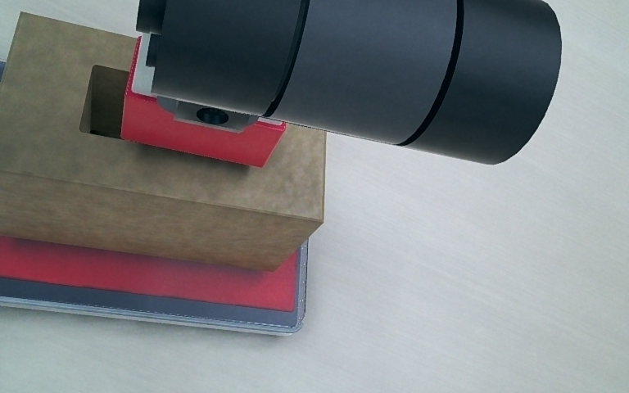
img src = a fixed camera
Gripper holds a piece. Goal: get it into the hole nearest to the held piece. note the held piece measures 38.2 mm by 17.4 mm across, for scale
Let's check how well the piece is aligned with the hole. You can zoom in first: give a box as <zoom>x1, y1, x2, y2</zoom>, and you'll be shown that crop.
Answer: <zoom>40, 0, 420, 380</zoom>
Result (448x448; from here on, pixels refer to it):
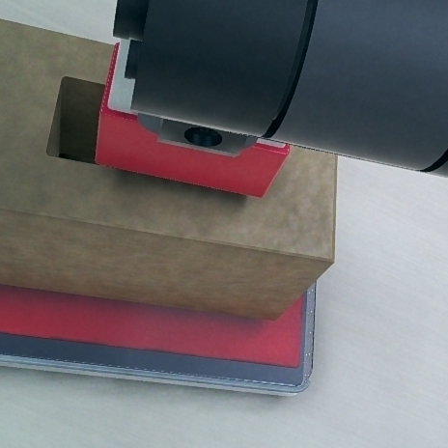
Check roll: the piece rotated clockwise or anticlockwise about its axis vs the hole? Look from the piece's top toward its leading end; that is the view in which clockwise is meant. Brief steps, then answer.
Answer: Across its leading end, its midline runs from (101, 130) to (267, 166)
Matched to the hole, that would run from (101, 132) to (267, 164)
So it's rolled about 2° clockwise
So: clockwise
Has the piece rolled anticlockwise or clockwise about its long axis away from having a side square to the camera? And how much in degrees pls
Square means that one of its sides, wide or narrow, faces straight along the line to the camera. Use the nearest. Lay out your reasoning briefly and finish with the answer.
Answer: Across its leading end, its midline runs from (101, 130) to (267, 166)
Square to the camera, that would run from (104, 120) to (265, 175)
So it's rolled about 8° anticlockwise
So: 8° anticlockwise
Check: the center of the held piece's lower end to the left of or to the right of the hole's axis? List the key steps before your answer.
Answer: Leading end at (186, 148), hole at (147, 133)
Gap along the axis ≈ 5.8 mm
Pushed straight in, it lands at (182, 160)
Its miss has a component of 41.4 px to the right
Scale that way ≈ 4.35 px/mm
Offset = 41.4 / 4.35 = 9.5 mm
So: right
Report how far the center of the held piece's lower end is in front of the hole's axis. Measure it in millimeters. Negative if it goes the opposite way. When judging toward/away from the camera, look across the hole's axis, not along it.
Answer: 4.2
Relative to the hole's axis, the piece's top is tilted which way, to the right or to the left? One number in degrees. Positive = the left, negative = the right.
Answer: 1
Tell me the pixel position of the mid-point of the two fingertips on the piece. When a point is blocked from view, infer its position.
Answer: (209, 59)
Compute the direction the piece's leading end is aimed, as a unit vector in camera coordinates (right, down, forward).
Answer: [-0.32, 0.37, 0.87]
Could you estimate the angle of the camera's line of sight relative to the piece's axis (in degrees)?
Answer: 30
